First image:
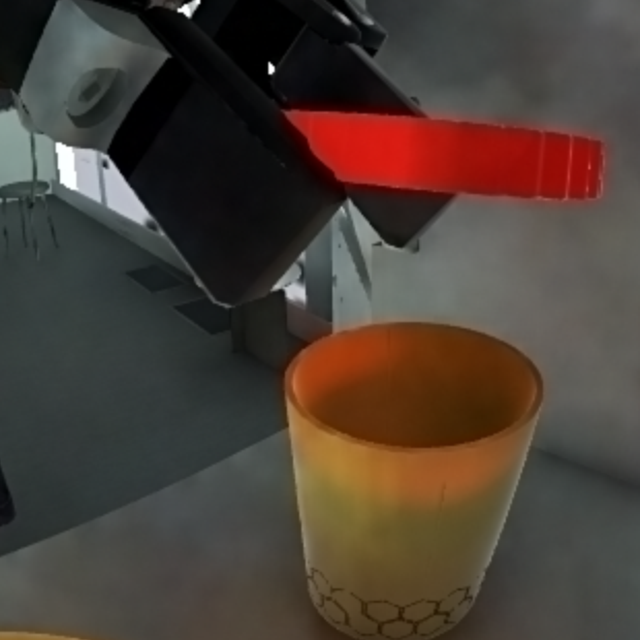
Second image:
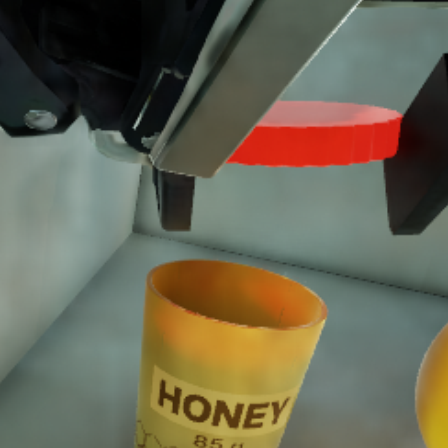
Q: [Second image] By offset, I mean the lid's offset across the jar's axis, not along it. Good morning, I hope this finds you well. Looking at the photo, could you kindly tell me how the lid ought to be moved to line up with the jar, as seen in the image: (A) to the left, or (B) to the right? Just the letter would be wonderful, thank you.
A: A
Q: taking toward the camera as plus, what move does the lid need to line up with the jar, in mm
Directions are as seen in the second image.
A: +3.8 mm
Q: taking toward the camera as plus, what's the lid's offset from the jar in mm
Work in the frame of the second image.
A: -3.8 mm
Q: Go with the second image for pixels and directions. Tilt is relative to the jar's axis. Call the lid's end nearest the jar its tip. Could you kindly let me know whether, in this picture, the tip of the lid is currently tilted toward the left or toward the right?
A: The tip is tilted toward the right.
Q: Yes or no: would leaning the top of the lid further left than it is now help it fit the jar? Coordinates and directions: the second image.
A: no
